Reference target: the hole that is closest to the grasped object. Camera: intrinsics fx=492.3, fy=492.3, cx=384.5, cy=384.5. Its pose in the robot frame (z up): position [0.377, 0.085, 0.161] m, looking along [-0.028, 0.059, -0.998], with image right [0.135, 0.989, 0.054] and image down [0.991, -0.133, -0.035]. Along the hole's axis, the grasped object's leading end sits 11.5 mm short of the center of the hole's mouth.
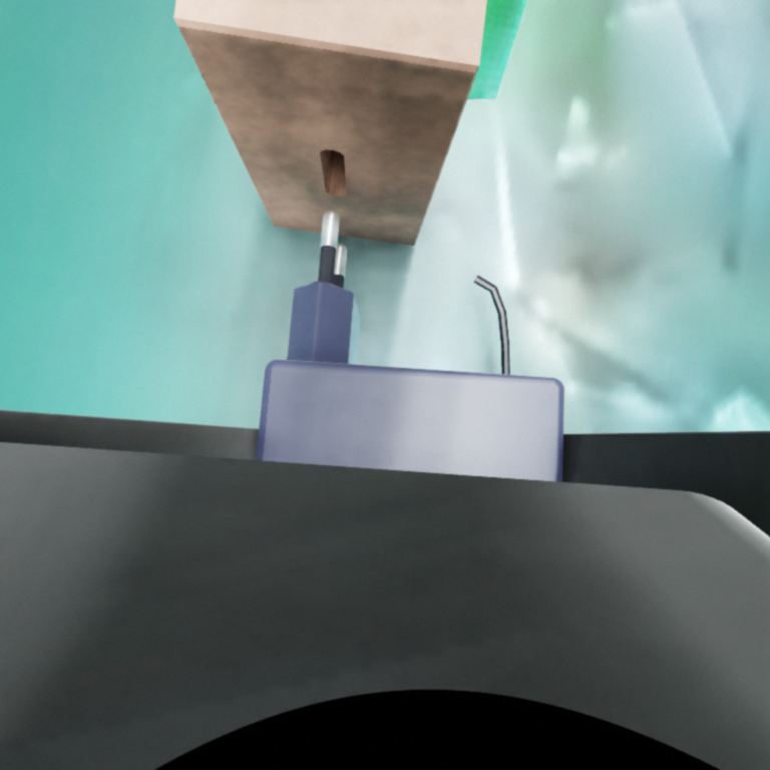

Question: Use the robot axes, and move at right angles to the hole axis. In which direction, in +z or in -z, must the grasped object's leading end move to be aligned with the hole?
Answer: +z

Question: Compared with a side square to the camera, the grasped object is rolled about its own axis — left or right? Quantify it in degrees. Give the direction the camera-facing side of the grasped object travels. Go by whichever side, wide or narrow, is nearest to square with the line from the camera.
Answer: 9 degrees left

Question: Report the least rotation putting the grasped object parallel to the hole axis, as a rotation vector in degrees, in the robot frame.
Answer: [1, 5, -3]

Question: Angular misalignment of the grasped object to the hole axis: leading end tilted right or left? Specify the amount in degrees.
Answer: 2 degrees left

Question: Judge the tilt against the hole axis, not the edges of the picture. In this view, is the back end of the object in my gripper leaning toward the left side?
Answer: No

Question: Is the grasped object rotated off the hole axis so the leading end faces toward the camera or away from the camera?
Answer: Away

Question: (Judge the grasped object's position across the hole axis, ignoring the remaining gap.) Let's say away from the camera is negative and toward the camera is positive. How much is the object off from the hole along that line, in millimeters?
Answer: -4 mm

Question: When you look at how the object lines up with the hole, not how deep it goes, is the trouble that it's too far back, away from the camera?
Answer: Yes

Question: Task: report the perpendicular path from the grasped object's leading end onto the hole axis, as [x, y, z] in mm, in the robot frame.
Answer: [-0.5, -1.8, 4.2]

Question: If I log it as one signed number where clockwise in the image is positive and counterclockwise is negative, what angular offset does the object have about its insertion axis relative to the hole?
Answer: -5°

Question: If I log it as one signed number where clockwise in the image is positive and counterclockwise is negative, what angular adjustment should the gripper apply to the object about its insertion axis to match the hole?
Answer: 5°

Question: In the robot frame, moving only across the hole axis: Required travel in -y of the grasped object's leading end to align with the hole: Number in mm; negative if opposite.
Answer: 2

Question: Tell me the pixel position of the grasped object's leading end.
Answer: (336, 229)

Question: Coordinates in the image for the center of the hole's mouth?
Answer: (334, 175)

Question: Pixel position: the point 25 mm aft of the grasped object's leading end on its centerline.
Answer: (327, 326)

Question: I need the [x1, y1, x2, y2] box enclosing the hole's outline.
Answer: [320, 150, 346, 196]

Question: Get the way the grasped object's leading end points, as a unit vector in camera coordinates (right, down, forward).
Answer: [0.07, -0.99, 0.12]

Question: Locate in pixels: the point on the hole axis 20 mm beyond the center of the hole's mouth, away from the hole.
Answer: (323, 256)

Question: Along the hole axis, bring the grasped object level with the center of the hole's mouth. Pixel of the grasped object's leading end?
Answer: (342, 184)
